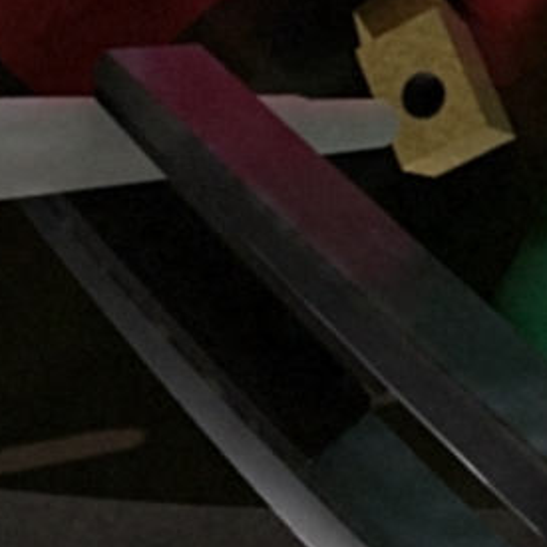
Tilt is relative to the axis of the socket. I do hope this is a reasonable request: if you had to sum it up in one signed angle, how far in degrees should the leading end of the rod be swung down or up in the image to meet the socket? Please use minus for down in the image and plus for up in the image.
-8°
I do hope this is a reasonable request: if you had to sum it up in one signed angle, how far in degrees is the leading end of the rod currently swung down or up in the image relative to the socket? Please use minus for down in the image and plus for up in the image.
+8°
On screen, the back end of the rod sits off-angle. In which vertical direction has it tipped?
Down
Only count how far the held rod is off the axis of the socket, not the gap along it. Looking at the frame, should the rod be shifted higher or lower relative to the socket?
Higher
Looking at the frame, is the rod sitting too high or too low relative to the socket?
Too low
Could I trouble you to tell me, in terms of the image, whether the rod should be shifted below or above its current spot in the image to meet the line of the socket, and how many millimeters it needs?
Above, 8.9 mm
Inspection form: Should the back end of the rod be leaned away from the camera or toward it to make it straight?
The back end should be leaned 3° away from the camera.
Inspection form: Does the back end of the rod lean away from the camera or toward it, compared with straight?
The back end leans 3° toward the camera.
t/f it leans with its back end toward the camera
true
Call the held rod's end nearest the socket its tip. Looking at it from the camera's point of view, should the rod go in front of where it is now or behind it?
behind
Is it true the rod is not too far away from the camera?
Yes
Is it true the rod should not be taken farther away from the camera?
No
